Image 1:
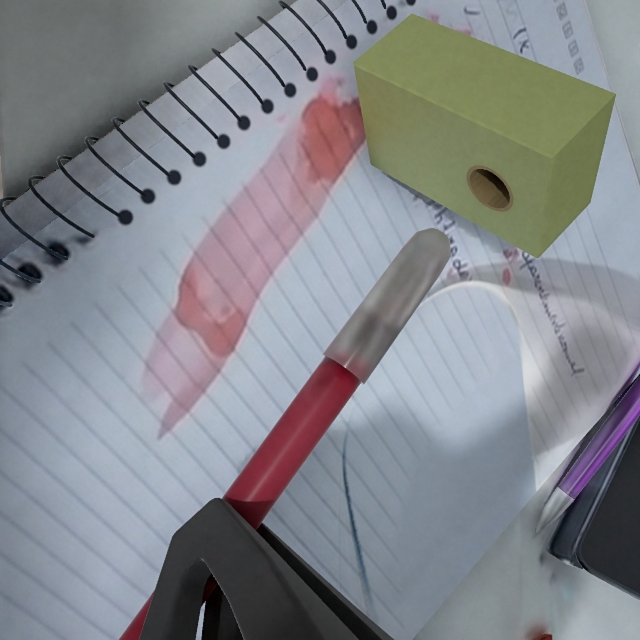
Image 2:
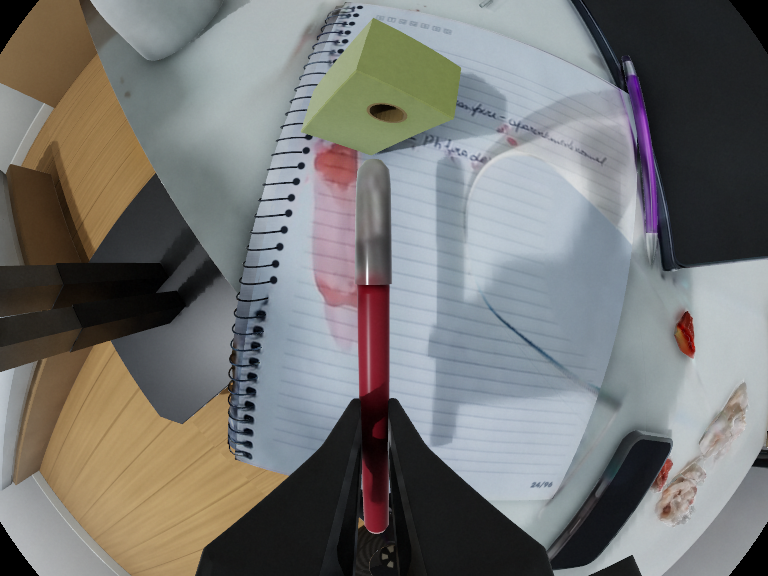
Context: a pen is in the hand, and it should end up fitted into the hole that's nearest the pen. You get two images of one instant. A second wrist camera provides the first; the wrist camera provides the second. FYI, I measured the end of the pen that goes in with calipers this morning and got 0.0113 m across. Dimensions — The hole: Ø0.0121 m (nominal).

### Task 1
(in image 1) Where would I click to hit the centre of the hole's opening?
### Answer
(489, 188)
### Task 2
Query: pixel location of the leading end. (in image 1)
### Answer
(440, 233)
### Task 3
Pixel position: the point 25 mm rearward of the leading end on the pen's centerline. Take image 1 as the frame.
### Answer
(381, 316)
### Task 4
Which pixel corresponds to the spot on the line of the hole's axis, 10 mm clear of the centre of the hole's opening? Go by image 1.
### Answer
(464, 214)
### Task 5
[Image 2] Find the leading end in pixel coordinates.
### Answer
(373, 160)
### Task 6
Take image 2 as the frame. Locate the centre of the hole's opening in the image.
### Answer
(386, 113)
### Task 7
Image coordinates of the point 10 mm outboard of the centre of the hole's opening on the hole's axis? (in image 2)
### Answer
(381, 138)
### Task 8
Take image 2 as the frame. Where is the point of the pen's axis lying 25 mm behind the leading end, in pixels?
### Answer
(373, 234)
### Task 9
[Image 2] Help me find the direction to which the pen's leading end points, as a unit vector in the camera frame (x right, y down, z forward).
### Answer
[0.00, -1.00, -0.07]
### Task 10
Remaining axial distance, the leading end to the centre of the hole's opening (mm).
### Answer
18.6 mm
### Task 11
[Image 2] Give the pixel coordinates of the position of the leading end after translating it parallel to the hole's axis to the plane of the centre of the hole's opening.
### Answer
(384, 112)
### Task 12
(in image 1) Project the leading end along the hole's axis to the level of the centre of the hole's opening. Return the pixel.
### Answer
(488, 186)
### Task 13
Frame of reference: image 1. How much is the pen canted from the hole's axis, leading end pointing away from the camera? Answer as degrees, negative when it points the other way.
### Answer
-6.5
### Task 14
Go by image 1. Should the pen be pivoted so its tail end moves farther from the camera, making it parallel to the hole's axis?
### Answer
No
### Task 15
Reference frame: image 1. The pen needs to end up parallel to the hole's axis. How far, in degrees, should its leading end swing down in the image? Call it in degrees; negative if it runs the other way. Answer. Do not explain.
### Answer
9.2
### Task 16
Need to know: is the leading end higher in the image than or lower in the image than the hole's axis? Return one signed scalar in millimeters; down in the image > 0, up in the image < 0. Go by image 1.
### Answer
-0.5
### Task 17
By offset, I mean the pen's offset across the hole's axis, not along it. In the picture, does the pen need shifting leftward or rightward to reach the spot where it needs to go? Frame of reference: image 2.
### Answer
It needs shifting rightward.
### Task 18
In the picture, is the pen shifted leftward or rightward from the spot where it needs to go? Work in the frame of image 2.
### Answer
It's shifted leftward.
